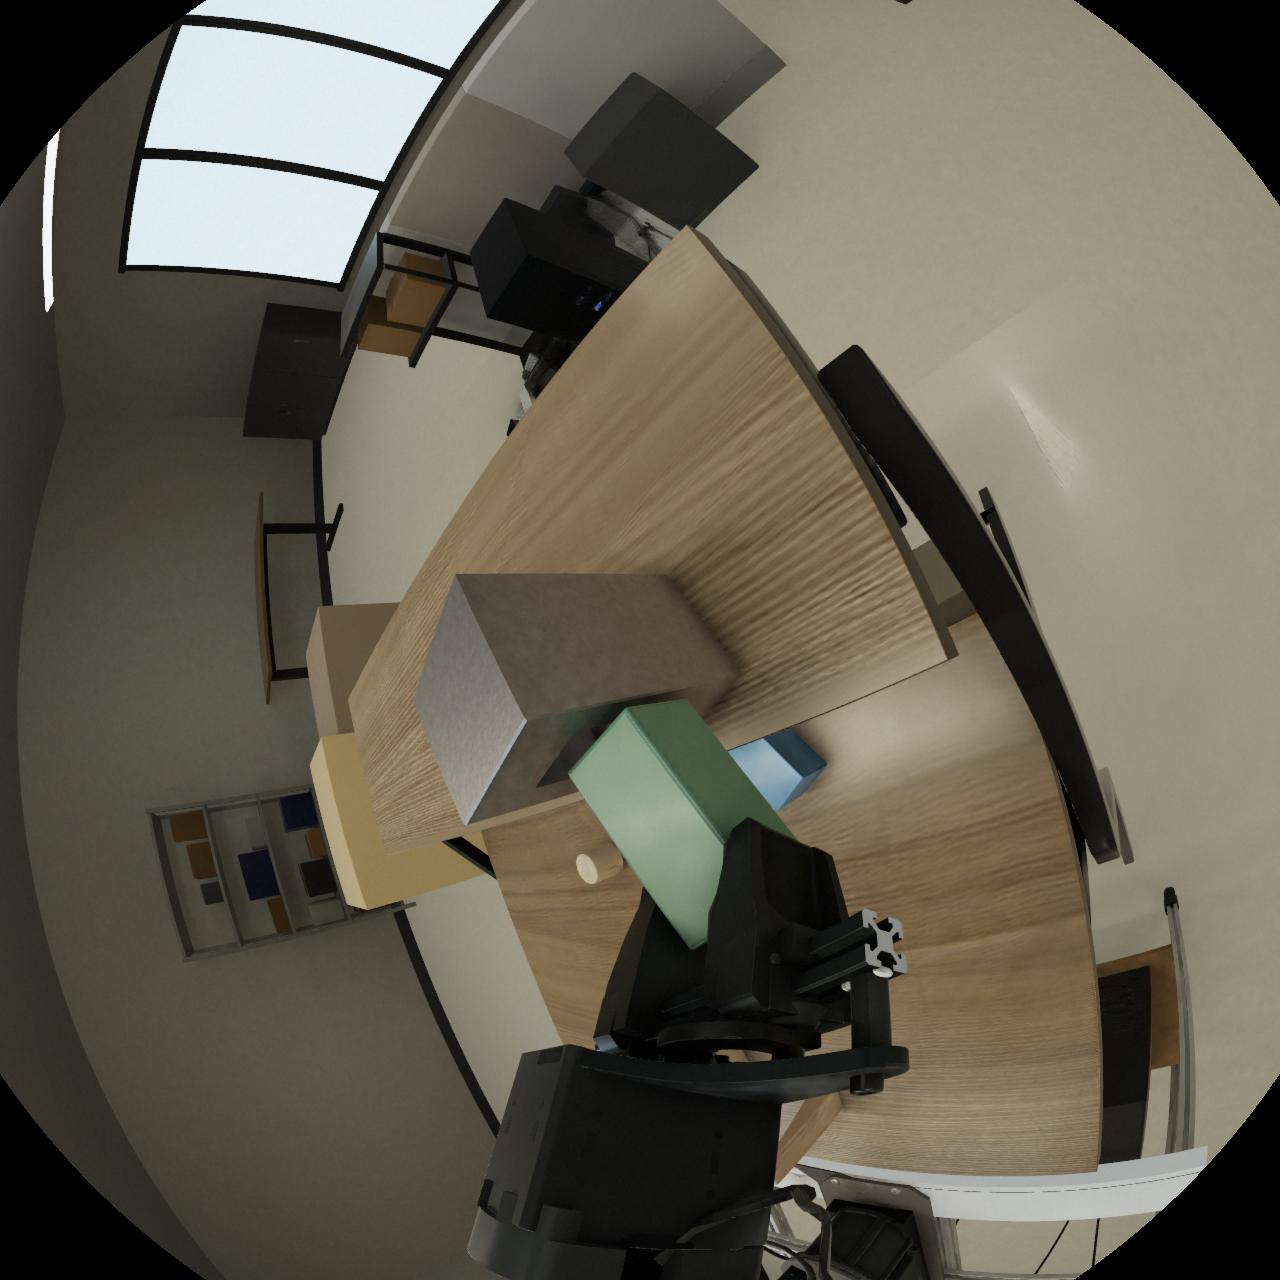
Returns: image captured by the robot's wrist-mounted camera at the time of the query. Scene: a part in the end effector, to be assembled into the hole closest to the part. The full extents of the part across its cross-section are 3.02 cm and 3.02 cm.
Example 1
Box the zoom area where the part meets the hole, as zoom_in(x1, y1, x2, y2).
zoom_in(440, 580, 770, 910)
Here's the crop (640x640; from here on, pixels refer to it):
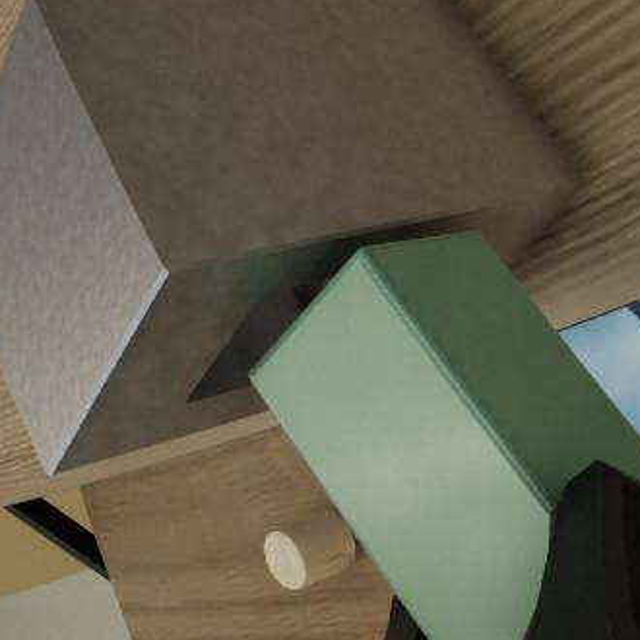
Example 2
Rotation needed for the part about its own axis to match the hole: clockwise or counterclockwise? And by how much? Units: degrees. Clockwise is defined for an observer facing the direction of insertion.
Counterclockwise, 11 degrees
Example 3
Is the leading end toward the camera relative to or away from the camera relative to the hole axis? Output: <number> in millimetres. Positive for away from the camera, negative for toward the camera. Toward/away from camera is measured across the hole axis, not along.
-10
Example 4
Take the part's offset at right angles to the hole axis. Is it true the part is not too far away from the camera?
Yes
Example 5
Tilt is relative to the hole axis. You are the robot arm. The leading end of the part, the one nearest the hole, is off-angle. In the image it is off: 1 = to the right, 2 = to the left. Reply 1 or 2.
2
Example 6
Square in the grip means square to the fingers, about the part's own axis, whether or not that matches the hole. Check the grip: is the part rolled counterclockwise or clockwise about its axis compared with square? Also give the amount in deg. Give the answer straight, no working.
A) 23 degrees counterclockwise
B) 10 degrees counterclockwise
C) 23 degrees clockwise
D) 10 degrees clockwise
D
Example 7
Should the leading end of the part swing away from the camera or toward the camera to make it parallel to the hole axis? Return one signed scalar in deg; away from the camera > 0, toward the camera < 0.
1
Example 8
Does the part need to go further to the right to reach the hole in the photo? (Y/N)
N
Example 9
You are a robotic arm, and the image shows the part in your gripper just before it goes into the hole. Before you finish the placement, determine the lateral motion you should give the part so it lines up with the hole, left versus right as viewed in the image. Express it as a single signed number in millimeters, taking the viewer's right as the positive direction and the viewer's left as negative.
-11 mm
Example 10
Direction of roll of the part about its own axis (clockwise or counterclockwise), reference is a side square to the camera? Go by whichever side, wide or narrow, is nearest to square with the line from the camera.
Counterclockwise
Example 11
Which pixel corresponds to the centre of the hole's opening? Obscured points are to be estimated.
(302, 332)
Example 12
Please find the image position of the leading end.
(362, 300)
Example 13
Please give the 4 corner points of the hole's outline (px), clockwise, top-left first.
(261, 294), (424, 255), (333, 361), (182, 405)
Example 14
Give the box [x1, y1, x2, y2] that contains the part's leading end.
[241, 227, 476, 374]
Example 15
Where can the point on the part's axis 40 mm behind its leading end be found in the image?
(521, 517)
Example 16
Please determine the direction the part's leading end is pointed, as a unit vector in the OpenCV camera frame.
[-0.56, -0.71, 0.42]
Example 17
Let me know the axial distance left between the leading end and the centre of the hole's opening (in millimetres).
4 mm
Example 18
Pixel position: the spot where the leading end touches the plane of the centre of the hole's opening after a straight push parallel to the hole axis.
(349, 278)
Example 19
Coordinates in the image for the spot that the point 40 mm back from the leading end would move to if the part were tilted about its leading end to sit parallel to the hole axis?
(506, 527)
